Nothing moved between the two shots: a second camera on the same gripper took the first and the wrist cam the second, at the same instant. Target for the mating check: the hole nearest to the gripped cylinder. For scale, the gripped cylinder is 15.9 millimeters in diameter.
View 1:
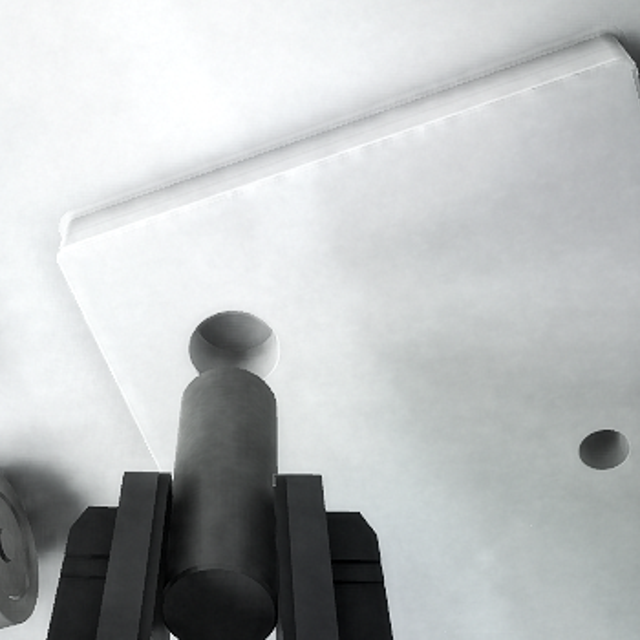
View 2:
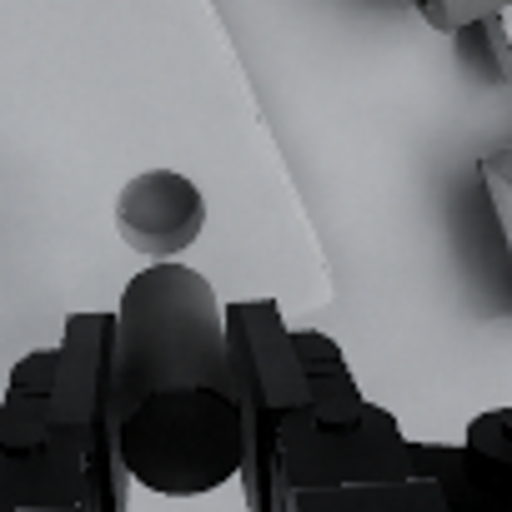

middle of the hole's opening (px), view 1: (233, 350)
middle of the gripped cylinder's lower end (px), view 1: (228, 406)
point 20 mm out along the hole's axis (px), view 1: (231, 408)
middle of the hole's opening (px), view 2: (158, 214)
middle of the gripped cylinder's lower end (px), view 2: (168, 307)
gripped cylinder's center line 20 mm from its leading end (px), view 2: (173, 354)
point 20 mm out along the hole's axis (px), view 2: (162, 246)
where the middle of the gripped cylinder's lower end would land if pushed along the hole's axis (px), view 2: (162, 250)
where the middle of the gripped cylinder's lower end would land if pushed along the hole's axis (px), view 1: (233, 316)
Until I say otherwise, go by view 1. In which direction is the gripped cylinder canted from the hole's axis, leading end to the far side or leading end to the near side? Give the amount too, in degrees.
0.6 degrees to the near side
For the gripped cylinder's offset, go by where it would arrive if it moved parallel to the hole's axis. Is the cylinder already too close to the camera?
Yes
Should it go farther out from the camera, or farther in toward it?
Farther out from the camera, 7.4 mm.
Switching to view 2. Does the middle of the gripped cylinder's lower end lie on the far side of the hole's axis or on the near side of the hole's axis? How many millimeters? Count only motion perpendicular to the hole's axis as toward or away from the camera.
7.4 mm to the far side
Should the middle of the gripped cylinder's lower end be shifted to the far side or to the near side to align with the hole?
near side
